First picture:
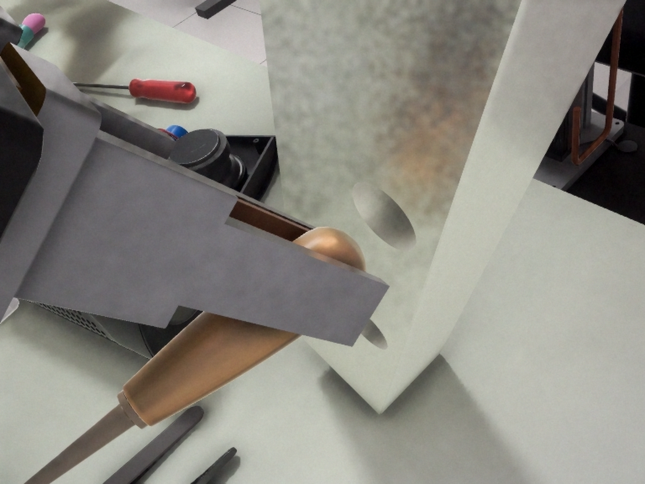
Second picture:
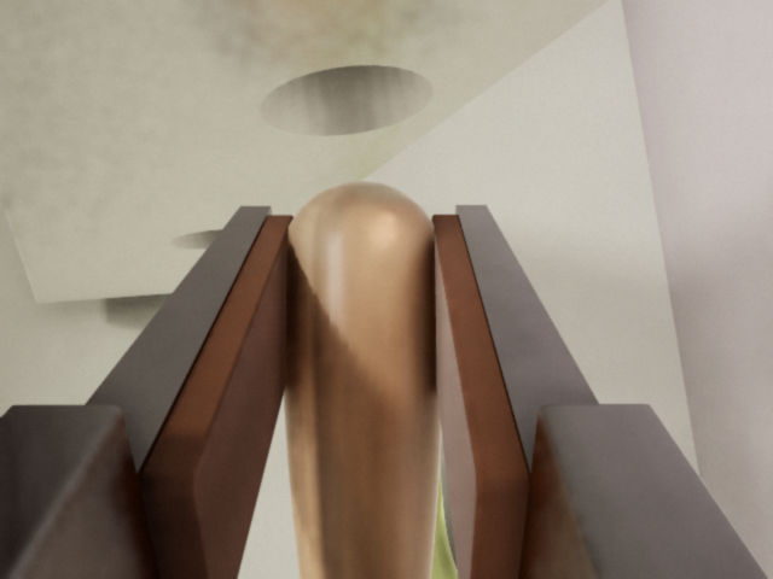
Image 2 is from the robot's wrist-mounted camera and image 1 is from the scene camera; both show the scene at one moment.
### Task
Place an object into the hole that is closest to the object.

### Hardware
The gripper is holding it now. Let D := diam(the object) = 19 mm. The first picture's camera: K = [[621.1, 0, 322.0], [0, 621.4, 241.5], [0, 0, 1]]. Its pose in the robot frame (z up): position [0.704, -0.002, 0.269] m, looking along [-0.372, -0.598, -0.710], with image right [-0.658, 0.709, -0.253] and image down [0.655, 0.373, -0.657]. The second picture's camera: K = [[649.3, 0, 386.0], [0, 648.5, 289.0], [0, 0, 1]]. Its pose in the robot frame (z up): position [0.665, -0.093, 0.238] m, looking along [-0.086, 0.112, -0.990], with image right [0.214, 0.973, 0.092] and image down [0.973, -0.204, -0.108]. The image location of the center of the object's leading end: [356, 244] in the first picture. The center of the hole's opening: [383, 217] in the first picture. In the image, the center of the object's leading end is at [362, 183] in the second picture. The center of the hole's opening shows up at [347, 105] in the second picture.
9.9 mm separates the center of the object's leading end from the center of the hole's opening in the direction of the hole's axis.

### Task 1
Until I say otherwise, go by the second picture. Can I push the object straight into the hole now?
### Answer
No. Swing the object's rear end 7° to the right, pivoting on its leading end. Then slide it straight in.
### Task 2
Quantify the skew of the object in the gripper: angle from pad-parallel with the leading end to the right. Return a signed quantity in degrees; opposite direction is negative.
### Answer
0
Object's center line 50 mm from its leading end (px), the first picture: [179, 376]
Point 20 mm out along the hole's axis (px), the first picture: [324, 269]
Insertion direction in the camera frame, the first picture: [0.72, -0.62, 0.32]
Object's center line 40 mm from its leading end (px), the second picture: [361, 524]
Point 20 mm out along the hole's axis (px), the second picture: [368, 266]
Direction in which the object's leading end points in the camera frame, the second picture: [0.00, -1.00, 0.08]
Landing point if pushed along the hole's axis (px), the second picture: [352, 105]
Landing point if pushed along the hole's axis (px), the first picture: [385, 218]
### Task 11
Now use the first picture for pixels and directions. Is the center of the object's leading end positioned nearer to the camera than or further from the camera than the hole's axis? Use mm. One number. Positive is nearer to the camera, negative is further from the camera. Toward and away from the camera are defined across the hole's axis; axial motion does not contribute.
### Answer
0.2
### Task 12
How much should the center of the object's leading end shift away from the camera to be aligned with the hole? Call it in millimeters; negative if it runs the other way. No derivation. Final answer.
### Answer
0.2
